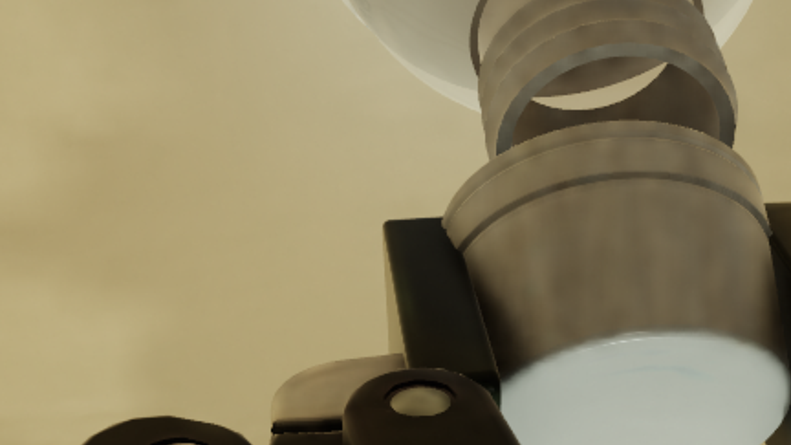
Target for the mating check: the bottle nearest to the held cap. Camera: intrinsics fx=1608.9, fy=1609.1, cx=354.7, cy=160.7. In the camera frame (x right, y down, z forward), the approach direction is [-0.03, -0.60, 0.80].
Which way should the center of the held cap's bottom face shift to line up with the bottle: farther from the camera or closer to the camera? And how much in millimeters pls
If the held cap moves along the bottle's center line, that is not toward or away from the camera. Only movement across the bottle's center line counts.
3.5 mm closer

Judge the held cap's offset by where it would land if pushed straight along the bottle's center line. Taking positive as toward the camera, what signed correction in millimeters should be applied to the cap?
+3.5 mm

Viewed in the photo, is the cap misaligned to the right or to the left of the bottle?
Left

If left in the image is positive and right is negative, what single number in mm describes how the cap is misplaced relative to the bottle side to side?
+3.6 mm

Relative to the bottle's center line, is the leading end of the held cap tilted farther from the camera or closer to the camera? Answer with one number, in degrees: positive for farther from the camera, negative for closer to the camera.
-13

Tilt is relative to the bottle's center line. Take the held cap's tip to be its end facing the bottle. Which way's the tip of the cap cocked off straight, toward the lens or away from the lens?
Toward
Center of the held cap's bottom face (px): (599, 223)
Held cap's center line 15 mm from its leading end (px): (621, 346)
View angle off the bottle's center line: 38°
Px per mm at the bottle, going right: 9.7
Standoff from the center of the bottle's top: 7.7 mm
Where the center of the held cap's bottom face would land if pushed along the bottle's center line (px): (588, 176)
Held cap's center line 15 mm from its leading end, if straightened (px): (622, 323)
